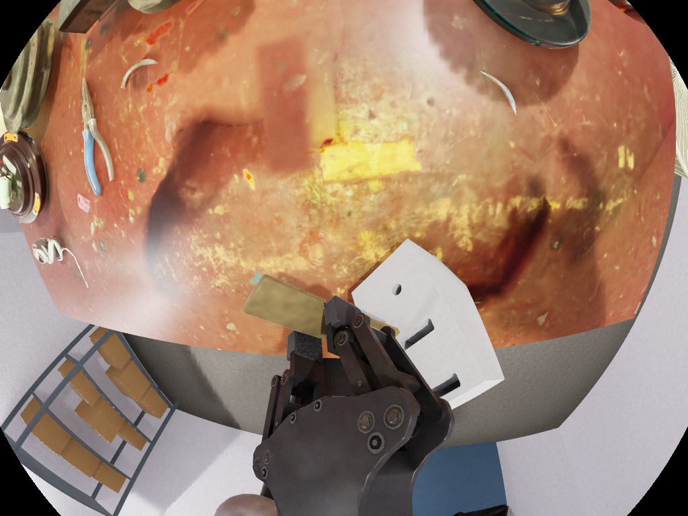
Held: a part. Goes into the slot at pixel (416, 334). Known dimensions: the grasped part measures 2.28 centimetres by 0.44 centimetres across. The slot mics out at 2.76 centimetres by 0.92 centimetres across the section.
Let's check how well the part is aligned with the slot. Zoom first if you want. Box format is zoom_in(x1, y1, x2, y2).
zoom_in(260, 270, 470, 480)
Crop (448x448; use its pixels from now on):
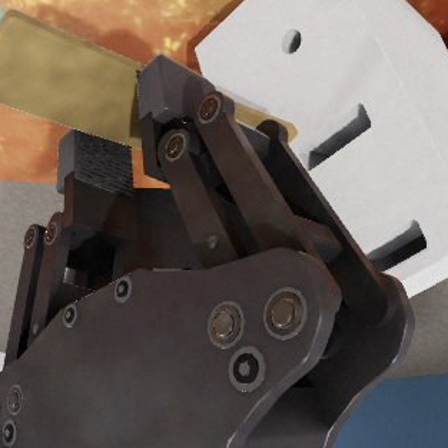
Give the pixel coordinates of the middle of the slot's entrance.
(333, 138)
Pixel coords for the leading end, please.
(273, 152)
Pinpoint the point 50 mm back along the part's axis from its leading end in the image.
(148, 111)
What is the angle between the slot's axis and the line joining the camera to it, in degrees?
36°
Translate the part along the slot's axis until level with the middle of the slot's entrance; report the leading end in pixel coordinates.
(299, 158)
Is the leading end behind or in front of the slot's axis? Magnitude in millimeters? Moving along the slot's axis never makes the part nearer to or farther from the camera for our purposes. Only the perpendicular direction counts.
Behind, 11.7 mm
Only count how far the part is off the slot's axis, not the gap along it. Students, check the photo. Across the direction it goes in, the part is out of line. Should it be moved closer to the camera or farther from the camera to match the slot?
Closer
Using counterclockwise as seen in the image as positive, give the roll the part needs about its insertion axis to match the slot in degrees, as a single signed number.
-11
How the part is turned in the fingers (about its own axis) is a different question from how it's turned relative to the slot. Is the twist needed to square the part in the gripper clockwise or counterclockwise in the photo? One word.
clockwise
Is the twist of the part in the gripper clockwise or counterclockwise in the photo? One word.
counterclockwise
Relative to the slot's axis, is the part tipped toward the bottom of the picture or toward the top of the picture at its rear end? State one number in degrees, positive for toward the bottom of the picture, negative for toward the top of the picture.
-3
